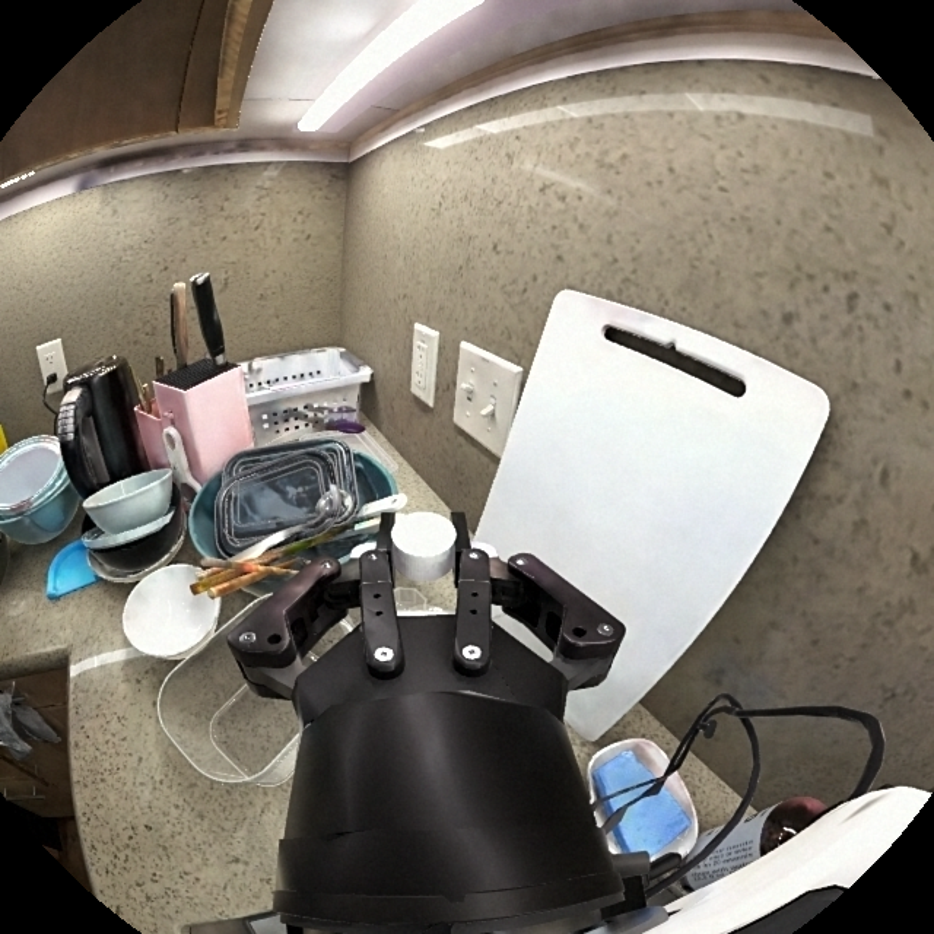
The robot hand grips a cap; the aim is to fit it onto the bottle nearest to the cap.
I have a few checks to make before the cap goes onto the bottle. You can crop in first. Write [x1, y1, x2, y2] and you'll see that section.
[360, 480, 510, 630]
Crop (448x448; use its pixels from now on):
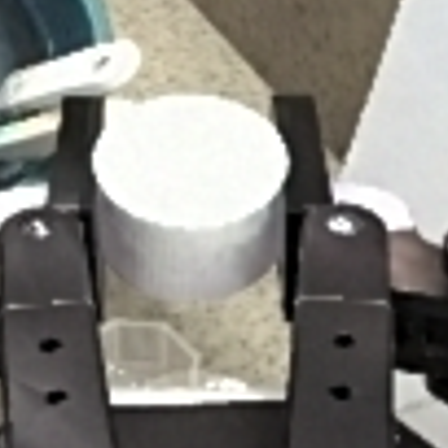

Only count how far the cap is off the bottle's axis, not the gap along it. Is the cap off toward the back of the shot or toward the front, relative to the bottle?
Toward the back

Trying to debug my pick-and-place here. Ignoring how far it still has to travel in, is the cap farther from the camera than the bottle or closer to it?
Farther

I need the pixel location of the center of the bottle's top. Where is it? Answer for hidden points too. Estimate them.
(133,368)

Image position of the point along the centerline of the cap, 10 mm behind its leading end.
(190,188)

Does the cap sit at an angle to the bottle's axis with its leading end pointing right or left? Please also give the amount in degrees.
right, 2 deg

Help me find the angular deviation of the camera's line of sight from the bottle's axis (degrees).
37 deg

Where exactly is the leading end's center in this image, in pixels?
(190,230)

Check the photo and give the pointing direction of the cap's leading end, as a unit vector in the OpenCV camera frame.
[-0.07, 0.83, 0.56]

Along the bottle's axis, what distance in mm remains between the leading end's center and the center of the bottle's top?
34.6 mm

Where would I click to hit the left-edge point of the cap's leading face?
(96,229)

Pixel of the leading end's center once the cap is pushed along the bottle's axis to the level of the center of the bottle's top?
(185,360)
